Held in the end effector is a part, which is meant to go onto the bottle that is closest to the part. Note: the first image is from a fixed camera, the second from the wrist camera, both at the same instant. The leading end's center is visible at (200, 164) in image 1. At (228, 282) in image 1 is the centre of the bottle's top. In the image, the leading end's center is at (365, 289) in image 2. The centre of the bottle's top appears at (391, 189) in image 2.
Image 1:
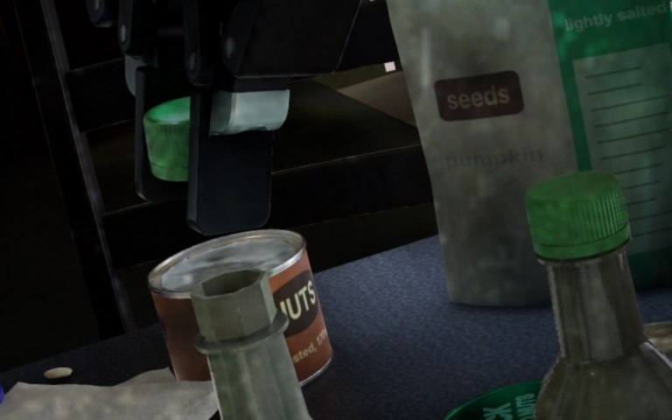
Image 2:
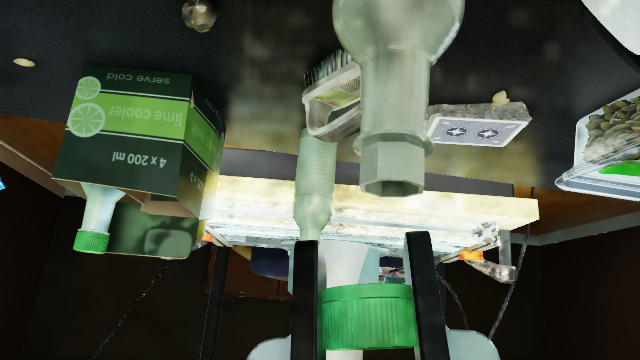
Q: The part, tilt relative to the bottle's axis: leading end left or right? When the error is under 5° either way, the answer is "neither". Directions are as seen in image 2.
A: Left
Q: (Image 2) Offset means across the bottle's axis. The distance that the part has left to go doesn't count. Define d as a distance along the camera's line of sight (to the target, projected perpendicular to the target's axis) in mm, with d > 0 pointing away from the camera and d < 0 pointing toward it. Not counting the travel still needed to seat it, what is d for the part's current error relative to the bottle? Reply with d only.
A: -4
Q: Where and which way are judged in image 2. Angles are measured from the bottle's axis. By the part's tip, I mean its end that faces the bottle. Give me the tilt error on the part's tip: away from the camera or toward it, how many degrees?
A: Away from the camera, 4°
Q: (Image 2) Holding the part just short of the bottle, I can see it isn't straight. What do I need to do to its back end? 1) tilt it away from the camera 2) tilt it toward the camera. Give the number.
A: 1
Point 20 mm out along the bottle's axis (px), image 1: (209, 213)
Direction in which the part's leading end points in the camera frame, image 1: [0.11, 0.93, 0.35]
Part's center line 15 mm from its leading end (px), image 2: (370, 345)
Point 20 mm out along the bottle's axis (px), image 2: (389, 252)
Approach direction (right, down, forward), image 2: [0.08, -0.95, 0.30]
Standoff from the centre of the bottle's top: 32 mm
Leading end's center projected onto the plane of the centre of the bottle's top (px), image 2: (370, 184)
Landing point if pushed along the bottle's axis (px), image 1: (230, 273)
